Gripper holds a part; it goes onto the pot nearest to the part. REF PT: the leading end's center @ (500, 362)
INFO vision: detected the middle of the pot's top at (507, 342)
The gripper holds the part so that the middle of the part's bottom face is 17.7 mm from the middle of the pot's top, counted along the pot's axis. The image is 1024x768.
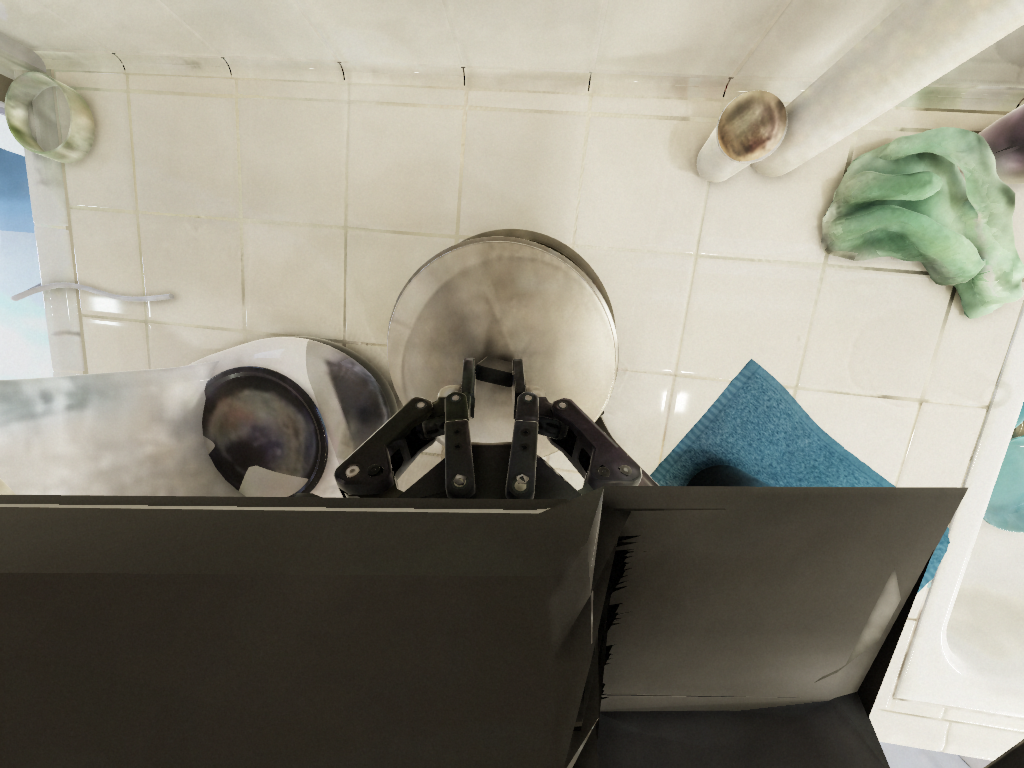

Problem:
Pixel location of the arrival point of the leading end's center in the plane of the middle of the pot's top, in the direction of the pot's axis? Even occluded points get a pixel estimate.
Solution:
(503, 360)
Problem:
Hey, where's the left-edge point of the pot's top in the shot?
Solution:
(403, 342)
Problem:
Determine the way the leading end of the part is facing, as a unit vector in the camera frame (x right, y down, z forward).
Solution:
[0.07, -0.32, 0.95]
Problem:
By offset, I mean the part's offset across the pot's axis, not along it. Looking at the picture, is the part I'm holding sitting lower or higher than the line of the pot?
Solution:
lower
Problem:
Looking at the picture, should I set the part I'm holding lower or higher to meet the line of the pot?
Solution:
higher
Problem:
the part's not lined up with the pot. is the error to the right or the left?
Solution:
to the left
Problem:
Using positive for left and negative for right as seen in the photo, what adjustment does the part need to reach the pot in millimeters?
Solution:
-3.9 mm
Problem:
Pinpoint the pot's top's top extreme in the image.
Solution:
(507, 228)
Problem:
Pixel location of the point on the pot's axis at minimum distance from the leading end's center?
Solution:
(505, 342)
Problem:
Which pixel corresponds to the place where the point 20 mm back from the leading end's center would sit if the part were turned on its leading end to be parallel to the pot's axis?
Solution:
(497, 364)
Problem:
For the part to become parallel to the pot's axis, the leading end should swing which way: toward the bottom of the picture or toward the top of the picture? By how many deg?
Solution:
10 deg down
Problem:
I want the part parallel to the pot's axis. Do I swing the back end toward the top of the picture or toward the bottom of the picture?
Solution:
up
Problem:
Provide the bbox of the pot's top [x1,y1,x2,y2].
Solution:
[404, 229, 616, 445]
